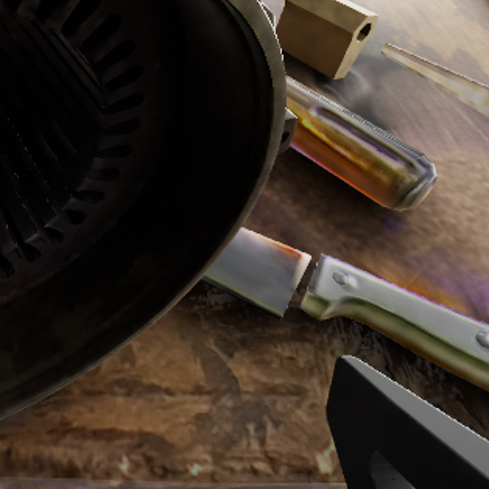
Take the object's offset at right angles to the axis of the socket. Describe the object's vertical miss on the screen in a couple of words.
Too far down
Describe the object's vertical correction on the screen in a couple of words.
Move it up
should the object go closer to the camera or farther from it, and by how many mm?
farther from the camera, 9.1 mm
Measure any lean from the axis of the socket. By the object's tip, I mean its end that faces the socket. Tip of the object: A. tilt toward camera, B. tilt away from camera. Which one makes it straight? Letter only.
A
